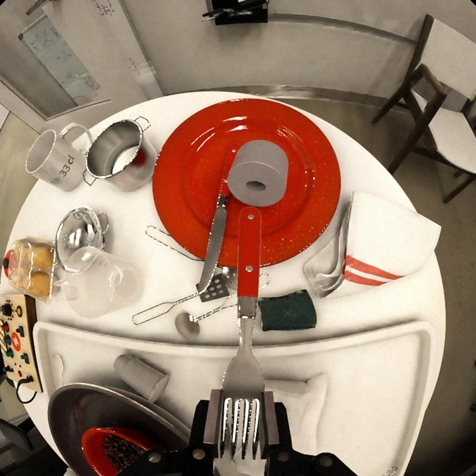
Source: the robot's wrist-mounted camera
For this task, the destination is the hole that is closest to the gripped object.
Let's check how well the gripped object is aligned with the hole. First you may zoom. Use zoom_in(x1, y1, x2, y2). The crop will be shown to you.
zoom_in(170, 150, 300, 280)
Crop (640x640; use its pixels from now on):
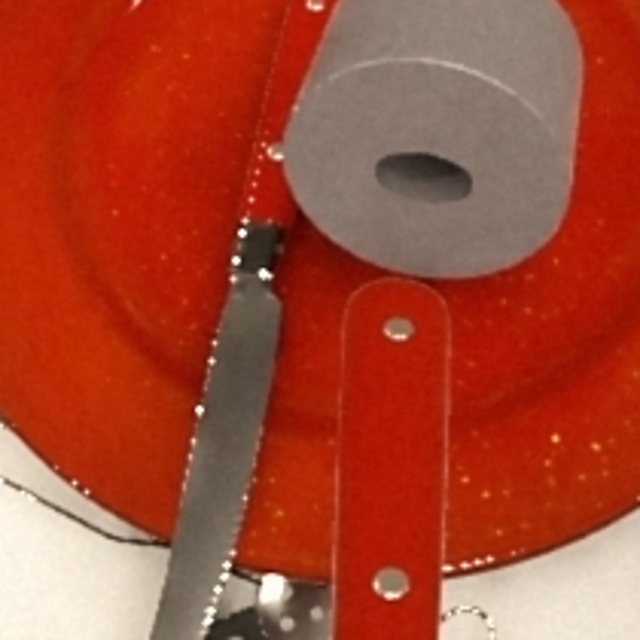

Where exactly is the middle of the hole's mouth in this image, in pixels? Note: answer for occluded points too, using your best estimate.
(423, 178)

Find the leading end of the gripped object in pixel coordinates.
(397, 286)

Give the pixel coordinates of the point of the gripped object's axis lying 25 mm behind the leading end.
(394, 386)

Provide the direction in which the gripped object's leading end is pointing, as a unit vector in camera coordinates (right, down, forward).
[0.06, -0.76, 0.65]

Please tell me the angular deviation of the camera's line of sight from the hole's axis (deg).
42°

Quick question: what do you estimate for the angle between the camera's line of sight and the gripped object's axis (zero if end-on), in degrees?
42°

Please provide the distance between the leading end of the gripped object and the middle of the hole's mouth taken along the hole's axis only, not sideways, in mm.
35.1 mm

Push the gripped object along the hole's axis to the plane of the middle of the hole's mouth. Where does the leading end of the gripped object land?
(428, 163)

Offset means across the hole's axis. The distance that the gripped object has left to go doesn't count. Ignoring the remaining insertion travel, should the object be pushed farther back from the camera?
Yes.

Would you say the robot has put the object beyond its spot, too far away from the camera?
No

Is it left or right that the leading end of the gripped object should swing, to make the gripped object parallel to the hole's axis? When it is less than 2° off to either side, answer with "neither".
right

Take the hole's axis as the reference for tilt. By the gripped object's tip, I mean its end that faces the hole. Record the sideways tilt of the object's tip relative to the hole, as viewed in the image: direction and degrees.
Left, 8°

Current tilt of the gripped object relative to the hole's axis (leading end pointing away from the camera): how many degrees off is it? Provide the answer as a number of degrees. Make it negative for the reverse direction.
7

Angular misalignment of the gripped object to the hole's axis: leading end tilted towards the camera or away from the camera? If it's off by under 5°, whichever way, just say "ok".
away
